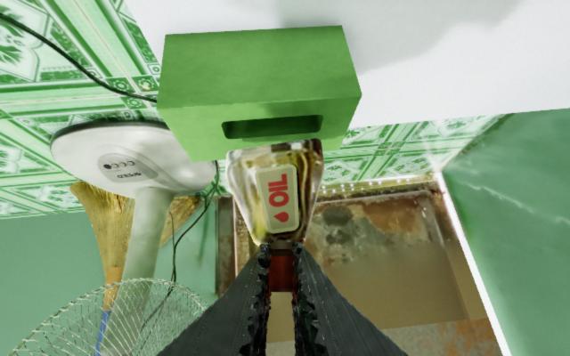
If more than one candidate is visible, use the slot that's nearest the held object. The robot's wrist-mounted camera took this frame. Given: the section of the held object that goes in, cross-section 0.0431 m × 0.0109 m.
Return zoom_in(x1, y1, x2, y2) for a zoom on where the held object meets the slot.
zoom_in(140, 30, 450, 340)
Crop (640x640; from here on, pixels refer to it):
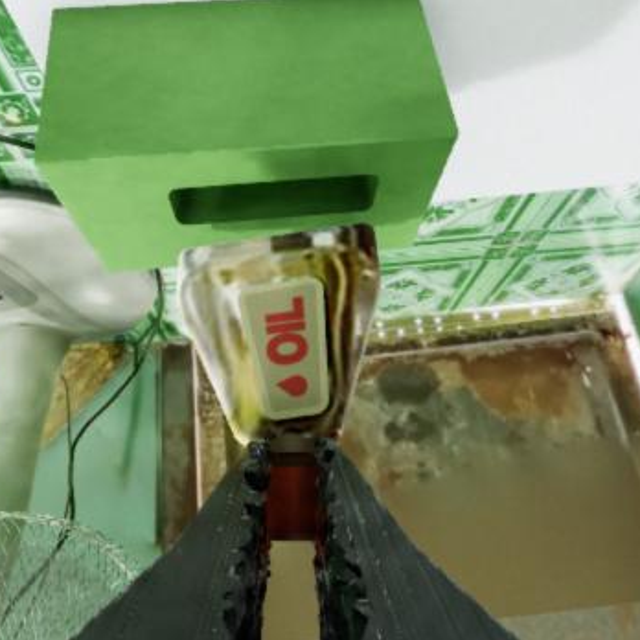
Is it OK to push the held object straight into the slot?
Not yet. Twist the held object 9° clockwise, as seen from its rear end. Then guide it straight in.
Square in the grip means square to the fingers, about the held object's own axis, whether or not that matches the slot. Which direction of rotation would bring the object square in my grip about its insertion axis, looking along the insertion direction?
Clockwise
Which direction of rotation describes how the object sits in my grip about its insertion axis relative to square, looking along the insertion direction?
Counterclockwise
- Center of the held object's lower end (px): (277, 244)
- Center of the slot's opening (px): (275, 200)
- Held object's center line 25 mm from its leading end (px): (286, 350)
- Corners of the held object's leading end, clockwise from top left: (176, 246), (372, 216), (372, 242), (192, 268)
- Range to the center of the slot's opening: 12.3 cm
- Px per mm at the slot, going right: 4.4
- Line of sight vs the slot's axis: 55°
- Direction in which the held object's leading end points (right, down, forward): [-0.09, -0.91, 0.41]
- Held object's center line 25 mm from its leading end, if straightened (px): (288, 351)
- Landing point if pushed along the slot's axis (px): (273, 202)
